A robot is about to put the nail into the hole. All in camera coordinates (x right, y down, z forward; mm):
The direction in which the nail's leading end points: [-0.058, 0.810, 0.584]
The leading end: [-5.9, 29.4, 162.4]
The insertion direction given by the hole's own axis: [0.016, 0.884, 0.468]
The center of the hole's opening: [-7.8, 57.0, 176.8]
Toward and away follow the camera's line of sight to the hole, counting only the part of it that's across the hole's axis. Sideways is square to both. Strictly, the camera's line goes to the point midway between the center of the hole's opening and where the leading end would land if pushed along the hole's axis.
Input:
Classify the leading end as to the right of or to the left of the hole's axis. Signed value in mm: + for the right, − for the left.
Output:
2
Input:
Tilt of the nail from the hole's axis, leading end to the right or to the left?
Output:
left
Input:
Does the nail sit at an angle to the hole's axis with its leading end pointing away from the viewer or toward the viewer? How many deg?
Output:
away, 8 deg
